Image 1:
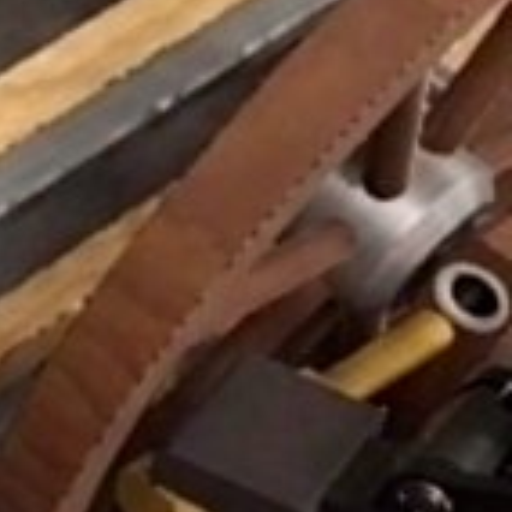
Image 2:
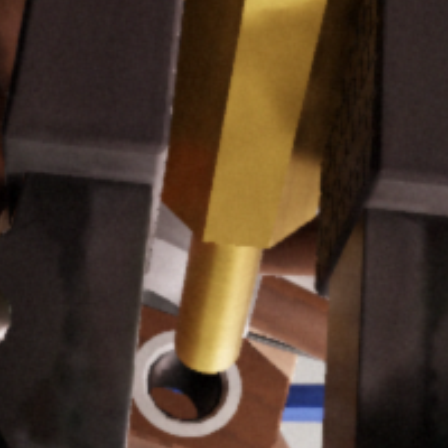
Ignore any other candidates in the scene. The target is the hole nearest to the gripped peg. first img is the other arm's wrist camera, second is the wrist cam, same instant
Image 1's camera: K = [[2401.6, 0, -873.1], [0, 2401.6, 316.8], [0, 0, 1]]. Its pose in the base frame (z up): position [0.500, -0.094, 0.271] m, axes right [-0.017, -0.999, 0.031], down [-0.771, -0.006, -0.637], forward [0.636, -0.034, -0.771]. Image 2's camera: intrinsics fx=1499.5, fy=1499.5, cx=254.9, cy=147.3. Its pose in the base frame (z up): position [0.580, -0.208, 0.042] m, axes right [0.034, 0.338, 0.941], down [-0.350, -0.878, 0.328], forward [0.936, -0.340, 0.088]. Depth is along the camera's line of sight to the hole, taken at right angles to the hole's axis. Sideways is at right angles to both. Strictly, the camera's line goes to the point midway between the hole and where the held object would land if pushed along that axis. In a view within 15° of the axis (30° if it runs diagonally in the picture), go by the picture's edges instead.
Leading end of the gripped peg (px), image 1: (439, 325)
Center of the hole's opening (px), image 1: (472, 297)
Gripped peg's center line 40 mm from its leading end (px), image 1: (187, 485)
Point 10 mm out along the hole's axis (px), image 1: (422, 335)
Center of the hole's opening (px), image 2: (185, 383)
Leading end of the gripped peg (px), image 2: (205, 350)
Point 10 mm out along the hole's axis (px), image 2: (211, 329)
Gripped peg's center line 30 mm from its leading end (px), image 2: (258, 82)
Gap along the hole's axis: 7 mm
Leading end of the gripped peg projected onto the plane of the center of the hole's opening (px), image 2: (187, 387)
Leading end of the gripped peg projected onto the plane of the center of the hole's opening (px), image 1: (475, 297)

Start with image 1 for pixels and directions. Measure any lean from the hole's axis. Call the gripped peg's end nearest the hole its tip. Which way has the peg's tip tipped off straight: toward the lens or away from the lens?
Toward the lens, by 8°.

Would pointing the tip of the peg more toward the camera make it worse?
Yes
